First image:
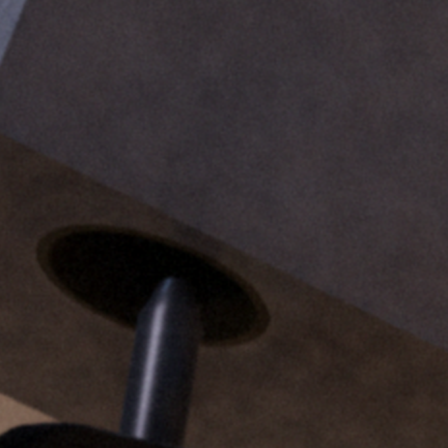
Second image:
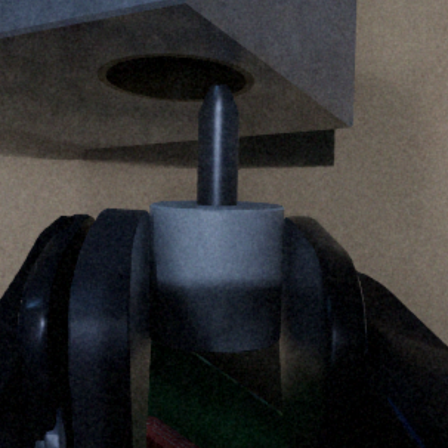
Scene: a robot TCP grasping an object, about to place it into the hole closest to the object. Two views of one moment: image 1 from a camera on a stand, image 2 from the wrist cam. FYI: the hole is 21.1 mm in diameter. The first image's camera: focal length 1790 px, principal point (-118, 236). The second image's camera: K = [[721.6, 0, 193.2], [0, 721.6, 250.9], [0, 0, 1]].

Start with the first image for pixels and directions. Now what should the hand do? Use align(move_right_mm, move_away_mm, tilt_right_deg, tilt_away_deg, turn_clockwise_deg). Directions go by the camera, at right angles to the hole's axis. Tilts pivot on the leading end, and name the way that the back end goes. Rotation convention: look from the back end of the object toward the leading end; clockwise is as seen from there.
align(-2.1, 7.1, -9, -7, 0)
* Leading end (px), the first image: (177, 280)
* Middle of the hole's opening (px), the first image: (150, 287)
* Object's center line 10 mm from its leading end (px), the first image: (160, 383)
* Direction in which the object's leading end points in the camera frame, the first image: [0.20, -0.94, 0.28]
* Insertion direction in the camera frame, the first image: [0.36, -0.85, 0.38]
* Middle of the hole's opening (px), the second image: (176, 80)
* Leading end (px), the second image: (219, 84)
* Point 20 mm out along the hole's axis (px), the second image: (170, 212)
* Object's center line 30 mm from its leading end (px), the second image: (215, 288)
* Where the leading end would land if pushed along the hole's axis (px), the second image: (219, 74)
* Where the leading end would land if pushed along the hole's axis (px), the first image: (182, 266)
